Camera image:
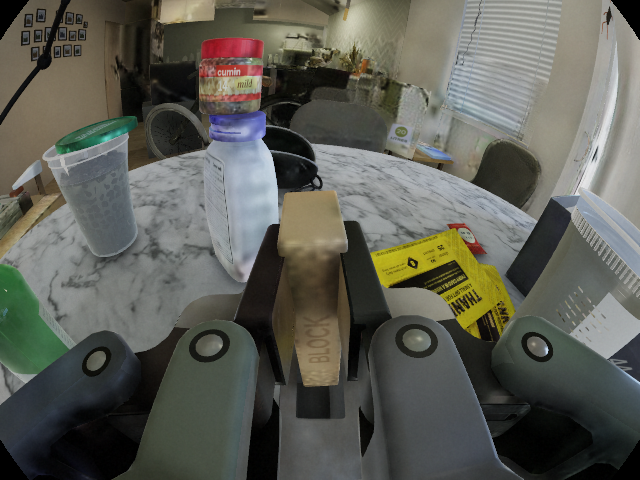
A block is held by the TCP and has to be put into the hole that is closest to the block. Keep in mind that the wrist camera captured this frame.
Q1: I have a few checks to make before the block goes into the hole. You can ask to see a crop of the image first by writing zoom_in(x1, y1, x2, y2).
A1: zoom_in(200, 150, 510, 460)
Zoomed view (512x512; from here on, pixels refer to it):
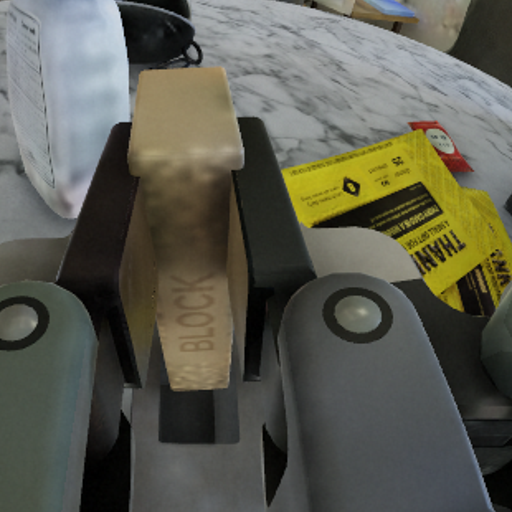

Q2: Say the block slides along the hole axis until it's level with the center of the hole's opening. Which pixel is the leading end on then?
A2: (196, 355)

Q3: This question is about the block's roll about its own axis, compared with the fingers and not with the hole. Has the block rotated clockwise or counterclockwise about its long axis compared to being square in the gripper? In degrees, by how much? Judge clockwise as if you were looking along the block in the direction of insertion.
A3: counterclockwise, 1.6°

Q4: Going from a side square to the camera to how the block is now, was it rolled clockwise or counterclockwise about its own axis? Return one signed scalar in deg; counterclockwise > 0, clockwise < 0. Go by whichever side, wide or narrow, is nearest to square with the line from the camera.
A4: -0.3

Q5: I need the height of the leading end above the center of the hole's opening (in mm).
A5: 3.5 mm

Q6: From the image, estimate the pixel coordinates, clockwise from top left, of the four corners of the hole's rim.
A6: (161, 339), (233, 342), (240, 443), (158, 442)

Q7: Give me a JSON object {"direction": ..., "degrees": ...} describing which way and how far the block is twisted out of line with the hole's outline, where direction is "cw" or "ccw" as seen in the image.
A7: {"direction": "ccw", "degrees": 1.7}

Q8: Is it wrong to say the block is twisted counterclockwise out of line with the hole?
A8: No

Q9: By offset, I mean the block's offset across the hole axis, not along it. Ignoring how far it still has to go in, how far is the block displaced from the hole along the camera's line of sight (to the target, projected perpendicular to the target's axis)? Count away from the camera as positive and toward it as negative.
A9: +10.0 mm

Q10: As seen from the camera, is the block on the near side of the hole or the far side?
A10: far

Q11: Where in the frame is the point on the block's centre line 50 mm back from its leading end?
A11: (190, 224)

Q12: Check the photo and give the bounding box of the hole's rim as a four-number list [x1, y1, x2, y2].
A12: [158, 339, 240, 443]

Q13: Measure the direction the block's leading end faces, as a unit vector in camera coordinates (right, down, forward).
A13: [0.03, 0.81, 0.59]

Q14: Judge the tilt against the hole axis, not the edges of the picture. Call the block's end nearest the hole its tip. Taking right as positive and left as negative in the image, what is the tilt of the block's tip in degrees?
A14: 8.8°

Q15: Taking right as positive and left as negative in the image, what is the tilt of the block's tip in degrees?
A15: 8.8°

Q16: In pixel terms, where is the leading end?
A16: (197, 349)

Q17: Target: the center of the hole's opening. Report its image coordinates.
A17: (198, 390)

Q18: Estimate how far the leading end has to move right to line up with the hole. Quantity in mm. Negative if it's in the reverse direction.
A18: +3.8

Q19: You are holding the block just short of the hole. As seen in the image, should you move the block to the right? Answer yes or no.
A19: Yes
